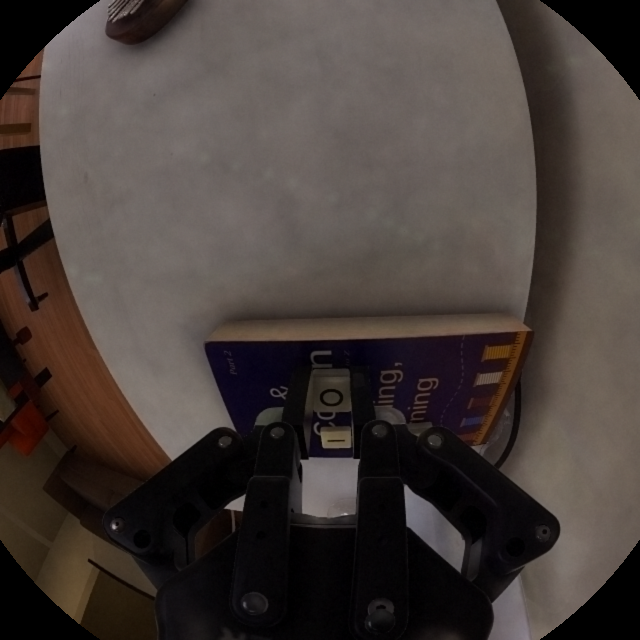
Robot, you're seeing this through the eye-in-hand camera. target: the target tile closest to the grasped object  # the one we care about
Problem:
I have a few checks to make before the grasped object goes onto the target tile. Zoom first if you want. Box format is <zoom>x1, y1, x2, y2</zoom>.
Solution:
<zoom>270, 330, 370, 430</zoom>
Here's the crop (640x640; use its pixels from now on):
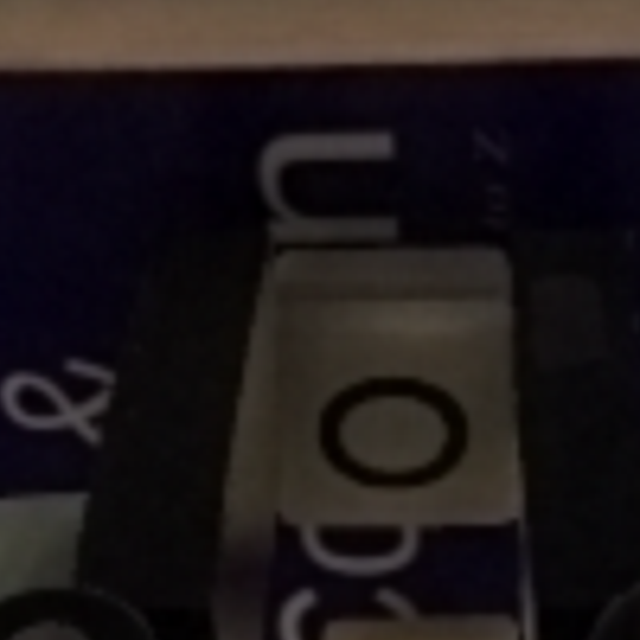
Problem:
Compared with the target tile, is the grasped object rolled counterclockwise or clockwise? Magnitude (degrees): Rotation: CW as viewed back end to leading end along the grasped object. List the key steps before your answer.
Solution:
Across its leading end, its midline runs from [274, 405] to [517, 400]
Matched to the target tile, that would run from [274, 405] to [517, 400]
So it's rolled about 0°
So: 0 degrees
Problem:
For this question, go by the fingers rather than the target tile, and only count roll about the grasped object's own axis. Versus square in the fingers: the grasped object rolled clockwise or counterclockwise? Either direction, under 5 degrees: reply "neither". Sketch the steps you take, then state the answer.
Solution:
Across its leading end, its midline runs from [274, 405] to [517, 400]
Square in the fingers, that would run from [274, 404] to [517, 401]
So it's rolled about 1° counterclockwise
So: neither
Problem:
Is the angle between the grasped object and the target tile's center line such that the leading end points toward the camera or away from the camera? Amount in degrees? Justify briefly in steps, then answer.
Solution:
If it were straight, the grasped object would be seen about 43° from end-on
It's seen about 34° from end-on
Its back end leans 43 - 34 = 9° toward the camera, so its leading end points away from the camera
So: away, 9 degrees
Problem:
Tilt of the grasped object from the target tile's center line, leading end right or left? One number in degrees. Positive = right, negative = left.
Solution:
0
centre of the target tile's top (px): [393, 369]
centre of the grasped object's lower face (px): [395, 403]
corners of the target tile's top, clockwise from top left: [266, 281], [510, 277], [511, 450], [286, 452]
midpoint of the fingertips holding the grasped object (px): [392, 339]
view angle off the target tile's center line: 42 degrees
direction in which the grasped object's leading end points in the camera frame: [0.07, -0.31, 0.95]
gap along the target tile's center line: 6.2 mm
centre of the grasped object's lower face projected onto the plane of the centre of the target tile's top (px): [398, 352]
